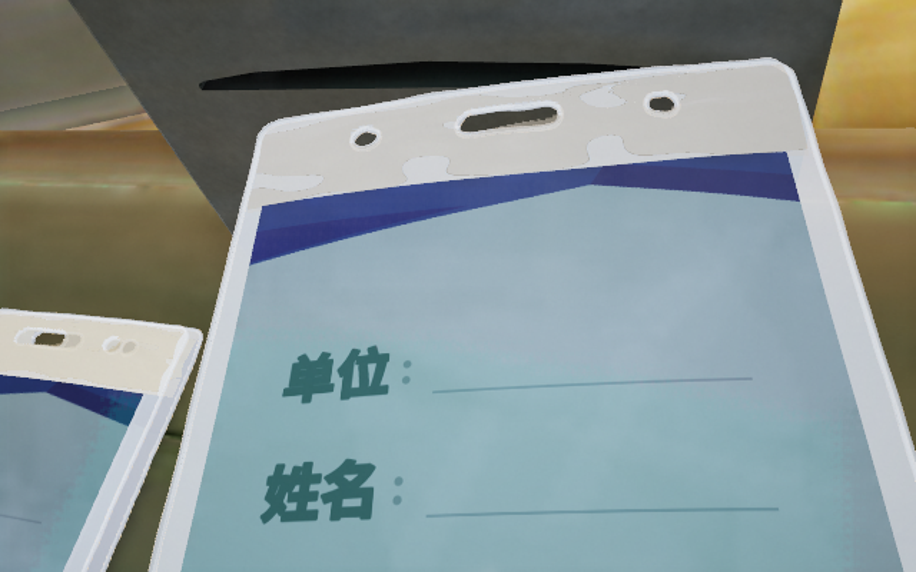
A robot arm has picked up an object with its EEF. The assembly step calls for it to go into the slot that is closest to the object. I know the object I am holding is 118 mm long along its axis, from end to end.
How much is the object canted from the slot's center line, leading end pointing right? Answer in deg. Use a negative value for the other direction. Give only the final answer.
-9
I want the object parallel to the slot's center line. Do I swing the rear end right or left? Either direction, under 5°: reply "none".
left
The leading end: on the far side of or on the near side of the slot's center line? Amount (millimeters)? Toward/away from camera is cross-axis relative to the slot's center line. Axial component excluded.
near side, 8.2 mm
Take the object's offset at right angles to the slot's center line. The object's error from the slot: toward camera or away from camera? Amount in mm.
Toward camera, 8.2 mm.
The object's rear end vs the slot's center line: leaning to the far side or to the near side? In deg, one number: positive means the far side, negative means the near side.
-3
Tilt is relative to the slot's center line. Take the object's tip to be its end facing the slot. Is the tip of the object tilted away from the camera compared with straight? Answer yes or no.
yes
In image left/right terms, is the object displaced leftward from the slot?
No
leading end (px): [508, 88]
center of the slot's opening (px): [413, 75]
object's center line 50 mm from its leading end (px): [511, 419]
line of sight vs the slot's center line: 44°
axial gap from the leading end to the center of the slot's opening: 5.7 mm
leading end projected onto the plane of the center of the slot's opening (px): [515, 61]
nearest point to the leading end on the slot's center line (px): [405, 101]
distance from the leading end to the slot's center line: 16.1 mm
